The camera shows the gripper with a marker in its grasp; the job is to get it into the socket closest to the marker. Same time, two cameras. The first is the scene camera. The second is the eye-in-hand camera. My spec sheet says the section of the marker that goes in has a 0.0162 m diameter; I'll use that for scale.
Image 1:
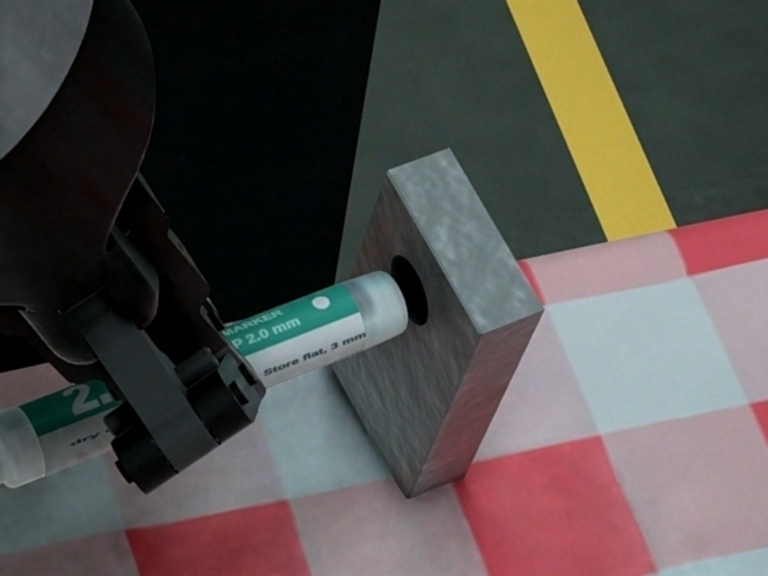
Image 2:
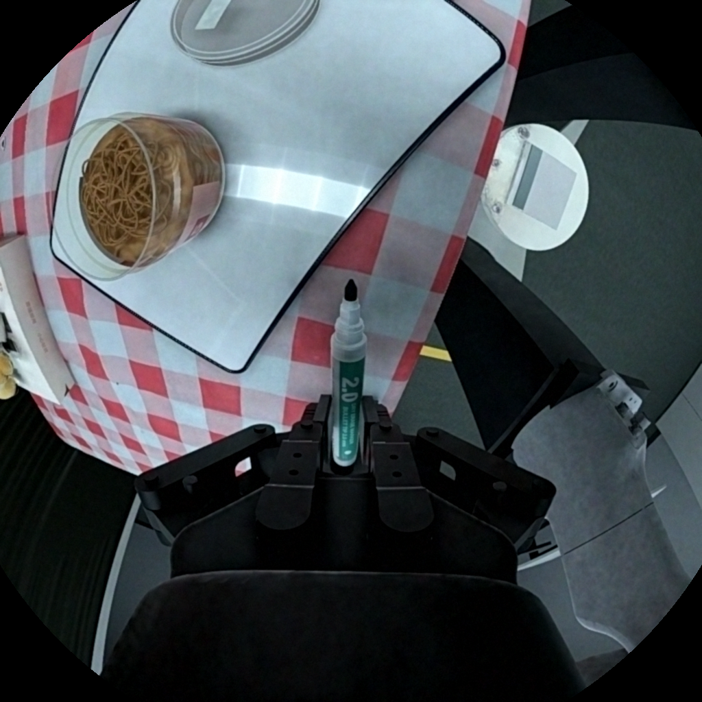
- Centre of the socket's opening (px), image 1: (409, 290)
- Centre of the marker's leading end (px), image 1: (394, 300)
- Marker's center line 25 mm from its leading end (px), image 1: (298, 337)
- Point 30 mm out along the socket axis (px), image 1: (293, 334)
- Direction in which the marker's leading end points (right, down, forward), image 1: [0.87, -0.34, 0.36]
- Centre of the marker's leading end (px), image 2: (344, 457)
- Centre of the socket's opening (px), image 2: (341, 464)
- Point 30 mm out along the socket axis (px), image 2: (342, 440)
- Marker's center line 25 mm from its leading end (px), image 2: (345, 436)
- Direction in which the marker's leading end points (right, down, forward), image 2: [-0.03, 0.80, 0.60]
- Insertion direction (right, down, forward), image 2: [-0.04, 0.80, 0.60]
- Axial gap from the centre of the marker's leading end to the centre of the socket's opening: 2 mm
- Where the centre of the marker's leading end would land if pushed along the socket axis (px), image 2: (344, 459)
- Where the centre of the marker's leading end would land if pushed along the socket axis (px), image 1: (403, 296)
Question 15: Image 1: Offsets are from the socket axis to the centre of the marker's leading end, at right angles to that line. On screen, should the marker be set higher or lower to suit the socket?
higher
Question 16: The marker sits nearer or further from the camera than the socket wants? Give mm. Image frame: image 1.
Further, 5 mm.
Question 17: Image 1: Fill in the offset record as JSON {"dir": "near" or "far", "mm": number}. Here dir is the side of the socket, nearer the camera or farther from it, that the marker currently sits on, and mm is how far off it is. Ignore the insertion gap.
{"dir": "far", "mm": 5}
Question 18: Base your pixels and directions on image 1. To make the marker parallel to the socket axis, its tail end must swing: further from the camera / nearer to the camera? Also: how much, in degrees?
0°
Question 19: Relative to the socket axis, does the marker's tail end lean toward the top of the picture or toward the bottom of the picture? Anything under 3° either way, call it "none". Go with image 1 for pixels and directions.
none
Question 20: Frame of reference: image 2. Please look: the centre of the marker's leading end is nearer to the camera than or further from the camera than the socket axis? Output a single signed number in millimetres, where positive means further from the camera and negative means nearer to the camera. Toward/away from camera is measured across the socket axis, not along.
5
